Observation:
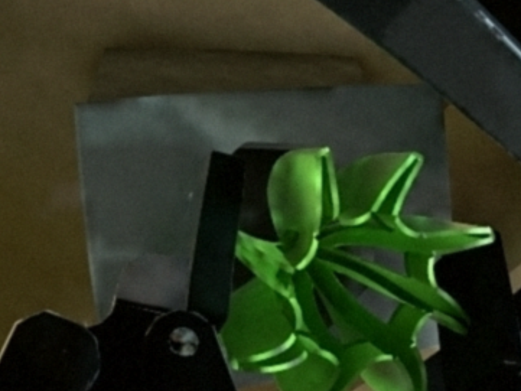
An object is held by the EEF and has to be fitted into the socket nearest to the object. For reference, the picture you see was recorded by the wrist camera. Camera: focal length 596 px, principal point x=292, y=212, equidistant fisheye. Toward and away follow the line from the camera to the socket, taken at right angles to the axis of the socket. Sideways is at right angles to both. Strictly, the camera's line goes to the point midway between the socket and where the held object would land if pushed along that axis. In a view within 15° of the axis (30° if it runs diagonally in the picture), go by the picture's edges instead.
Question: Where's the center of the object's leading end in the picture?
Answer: x=296, y=251

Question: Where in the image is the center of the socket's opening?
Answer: x=283, y=244

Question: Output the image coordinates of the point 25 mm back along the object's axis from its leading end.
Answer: x=328, y=270

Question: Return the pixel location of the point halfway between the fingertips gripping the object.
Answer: x=347, y=201

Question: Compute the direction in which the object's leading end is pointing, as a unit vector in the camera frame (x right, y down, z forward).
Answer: [-0.30, -0.12, 0.95]

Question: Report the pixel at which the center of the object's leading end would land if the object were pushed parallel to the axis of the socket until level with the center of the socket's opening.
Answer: x=290, y=248

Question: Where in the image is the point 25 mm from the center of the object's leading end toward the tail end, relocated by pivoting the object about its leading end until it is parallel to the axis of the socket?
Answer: x=329, y=263

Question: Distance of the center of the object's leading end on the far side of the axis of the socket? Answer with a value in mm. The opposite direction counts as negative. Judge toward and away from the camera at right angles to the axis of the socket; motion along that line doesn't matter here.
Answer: 2

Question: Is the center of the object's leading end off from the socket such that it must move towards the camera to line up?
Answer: Yes

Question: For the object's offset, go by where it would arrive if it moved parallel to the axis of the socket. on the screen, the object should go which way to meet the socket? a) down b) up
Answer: b

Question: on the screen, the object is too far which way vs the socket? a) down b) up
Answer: a

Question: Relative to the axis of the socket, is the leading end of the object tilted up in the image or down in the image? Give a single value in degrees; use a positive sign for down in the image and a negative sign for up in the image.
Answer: -4

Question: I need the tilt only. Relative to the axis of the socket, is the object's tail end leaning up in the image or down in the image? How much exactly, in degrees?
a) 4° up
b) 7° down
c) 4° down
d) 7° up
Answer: c

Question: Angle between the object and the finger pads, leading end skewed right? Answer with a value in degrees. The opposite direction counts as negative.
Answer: -3

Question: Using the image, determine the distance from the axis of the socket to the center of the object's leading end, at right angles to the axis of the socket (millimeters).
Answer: 3
